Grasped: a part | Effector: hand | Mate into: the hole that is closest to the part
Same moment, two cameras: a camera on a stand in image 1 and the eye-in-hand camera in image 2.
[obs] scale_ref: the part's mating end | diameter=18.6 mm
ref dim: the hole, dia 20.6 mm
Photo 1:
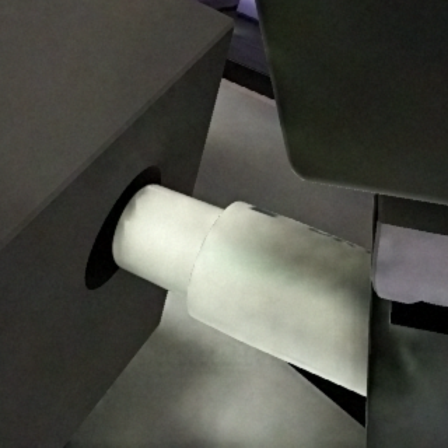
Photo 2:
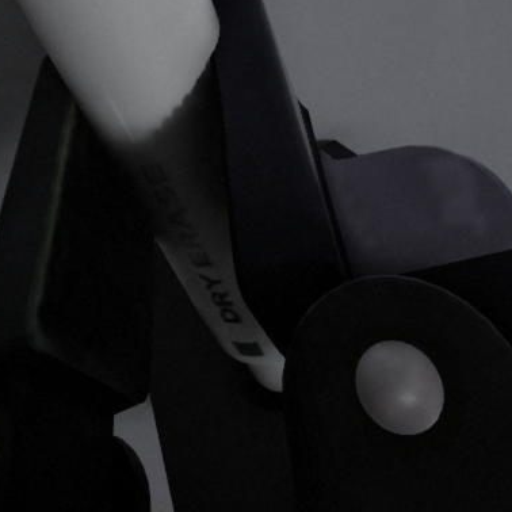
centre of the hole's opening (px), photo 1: (124, 227)
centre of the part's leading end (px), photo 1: (134, 223)
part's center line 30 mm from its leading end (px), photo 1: (317, 300)
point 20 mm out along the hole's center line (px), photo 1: (241, 289)
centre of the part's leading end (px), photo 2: (284, 354)
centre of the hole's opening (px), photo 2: (284, 351)
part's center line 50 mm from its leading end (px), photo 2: (186, 145)
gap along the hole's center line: 1.3 mm
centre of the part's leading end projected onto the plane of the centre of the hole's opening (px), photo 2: (286, 359)
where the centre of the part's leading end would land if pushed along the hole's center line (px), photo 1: (126, 219)
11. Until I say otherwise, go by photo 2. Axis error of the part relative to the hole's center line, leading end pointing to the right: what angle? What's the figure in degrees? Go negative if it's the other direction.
-1
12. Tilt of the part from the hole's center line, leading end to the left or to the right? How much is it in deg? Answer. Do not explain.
left, 1°
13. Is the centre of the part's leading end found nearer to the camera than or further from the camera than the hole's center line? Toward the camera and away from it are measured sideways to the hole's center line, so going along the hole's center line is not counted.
nearer
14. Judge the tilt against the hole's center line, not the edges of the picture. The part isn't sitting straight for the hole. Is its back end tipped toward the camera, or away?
Toward
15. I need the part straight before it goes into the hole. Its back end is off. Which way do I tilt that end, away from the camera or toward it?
Away from the camera.
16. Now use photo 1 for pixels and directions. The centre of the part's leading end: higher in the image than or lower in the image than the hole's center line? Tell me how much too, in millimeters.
higher, 1.2 mm
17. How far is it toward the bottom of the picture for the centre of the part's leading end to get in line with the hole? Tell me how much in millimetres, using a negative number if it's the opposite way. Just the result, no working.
1.2
